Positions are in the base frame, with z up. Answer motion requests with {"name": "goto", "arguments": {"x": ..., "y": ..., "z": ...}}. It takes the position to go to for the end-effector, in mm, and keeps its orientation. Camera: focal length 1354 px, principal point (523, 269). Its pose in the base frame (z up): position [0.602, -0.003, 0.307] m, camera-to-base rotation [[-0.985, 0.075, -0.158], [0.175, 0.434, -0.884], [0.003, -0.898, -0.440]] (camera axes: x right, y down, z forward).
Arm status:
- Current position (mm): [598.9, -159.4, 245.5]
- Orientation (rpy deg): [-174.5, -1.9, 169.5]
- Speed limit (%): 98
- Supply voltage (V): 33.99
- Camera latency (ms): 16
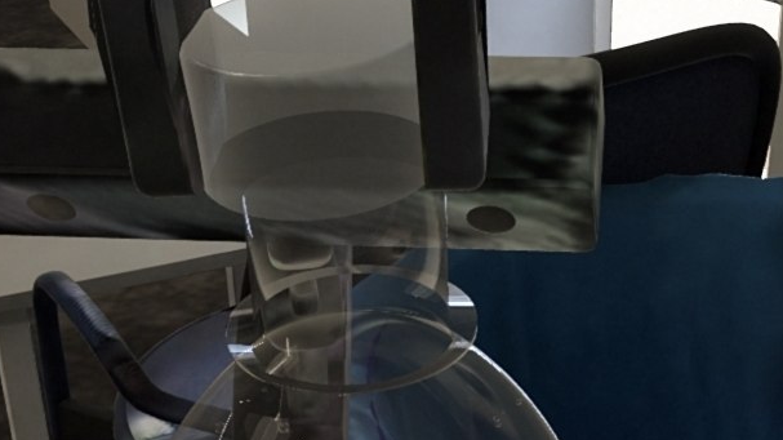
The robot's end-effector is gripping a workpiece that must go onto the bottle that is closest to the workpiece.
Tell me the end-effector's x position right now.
598.9 mm
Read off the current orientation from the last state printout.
[-174.5, -1.9, 169.5]
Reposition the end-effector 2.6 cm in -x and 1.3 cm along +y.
{"name": "goto", "arguments": {"x": 572.9, "y": -146.4, "z": 245.5}}
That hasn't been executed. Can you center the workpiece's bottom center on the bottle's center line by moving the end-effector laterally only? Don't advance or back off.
{"name": "goto", "arguments": {"x": 596.4, "y": -162.2, "z": 245.5}}
